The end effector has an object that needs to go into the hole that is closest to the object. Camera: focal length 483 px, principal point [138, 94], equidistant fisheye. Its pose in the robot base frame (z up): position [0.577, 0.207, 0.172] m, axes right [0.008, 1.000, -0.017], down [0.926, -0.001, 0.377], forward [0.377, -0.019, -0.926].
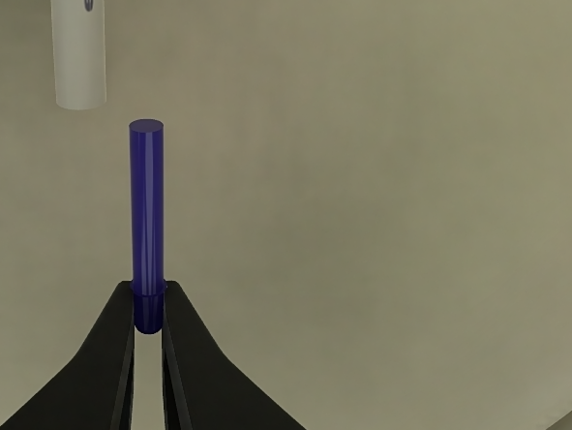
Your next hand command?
Move the object 11 mm left and 2 mm toward the camera. Then guide it straight in.
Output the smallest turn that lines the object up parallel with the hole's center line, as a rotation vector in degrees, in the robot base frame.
[0, 0, -1]
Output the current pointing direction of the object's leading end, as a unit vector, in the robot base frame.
[-1.00, -0.01, -0.04]
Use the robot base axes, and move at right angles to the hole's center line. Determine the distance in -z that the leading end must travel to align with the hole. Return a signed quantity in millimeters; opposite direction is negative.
-3
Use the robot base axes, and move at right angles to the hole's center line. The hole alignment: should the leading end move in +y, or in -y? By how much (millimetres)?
-y, 11 mm
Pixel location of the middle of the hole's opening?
[81, 100]
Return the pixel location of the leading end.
[146, 125]
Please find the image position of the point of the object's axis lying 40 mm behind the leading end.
[148, 296]
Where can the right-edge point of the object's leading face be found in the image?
[163, 124]
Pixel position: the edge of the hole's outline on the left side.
[60, 101]
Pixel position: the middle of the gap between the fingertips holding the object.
[148, 300]
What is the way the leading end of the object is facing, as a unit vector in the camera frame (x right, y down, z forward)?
[-0.02, -0.94, -0.34]
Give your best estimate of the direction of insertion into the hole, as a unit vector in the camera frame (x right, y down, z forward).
[-0.01, -0.94, -0.34]
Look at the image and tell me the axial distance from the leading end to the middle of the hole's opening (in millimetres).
6 mm
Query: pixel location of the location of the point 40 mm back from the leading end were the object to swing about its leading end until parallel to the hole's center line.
[145, 295]
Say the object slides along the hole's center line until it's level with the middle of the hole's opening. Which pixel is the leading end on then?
[146, 94]
